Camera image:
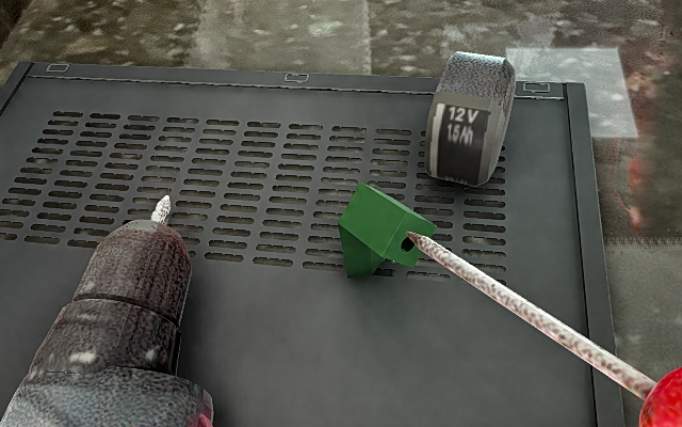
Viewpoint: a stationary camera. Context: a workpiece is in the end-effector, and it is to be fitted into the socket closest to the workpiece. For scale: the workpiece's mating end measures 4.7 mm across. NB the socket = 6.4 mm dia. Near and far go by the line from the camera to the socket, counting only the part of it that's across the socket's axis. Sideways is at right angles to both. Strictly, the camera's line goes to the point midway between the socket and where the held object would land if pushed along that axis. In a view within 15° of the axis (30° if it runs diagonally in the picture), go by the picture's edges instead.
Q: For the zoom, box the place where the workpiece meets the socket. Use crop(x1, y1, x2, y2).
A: crop(360, 160, 480, 280)
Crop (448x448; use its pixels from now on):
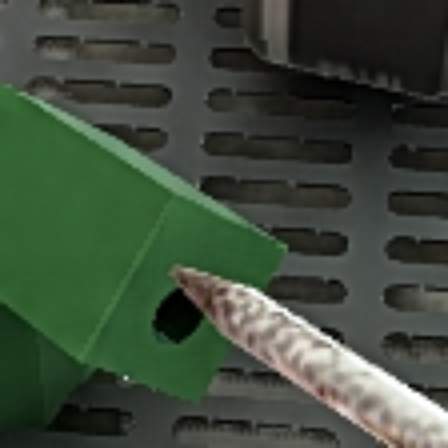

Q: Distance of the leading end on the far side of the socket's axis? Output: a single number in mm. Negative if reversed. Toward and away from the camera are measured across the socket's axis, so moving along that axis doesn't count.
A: -9

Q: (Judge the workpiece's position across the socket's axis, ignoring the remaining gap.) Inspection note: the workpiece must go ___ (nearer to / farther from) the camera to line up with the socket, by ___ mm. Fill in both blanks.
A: Farther from, 9 mm

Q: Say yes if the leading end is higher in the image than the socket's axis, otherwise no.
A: Yes

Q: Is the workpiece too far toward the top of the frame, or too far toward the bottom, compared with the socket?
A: Too far toward the top

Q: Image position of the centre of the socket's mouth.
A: (179, 315)

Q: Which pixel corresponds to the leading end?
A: (174, 270)

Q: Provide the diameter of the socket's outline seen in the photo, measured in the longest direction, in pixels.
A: 67

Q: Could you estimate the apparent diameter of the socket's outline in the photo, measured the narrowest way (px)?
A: 43

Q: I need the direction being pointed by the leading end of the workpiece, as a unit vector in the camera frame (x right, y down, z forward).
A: [-0.52, -0.38, 0.77]

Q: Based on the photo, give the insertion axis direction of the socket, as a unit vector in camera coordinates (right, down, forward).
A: [-0.55, -0.41, 0.73]

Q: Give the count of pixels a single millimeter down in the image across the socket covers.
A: 10.6

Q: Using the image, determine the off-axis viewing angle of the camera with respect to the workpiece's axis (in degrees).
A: 47

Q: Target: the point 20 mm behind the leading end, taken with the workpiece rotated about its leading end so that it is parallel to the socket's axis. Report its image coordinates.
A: (327, 374)

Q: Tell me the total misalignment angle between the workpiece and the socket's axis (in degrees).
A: 3
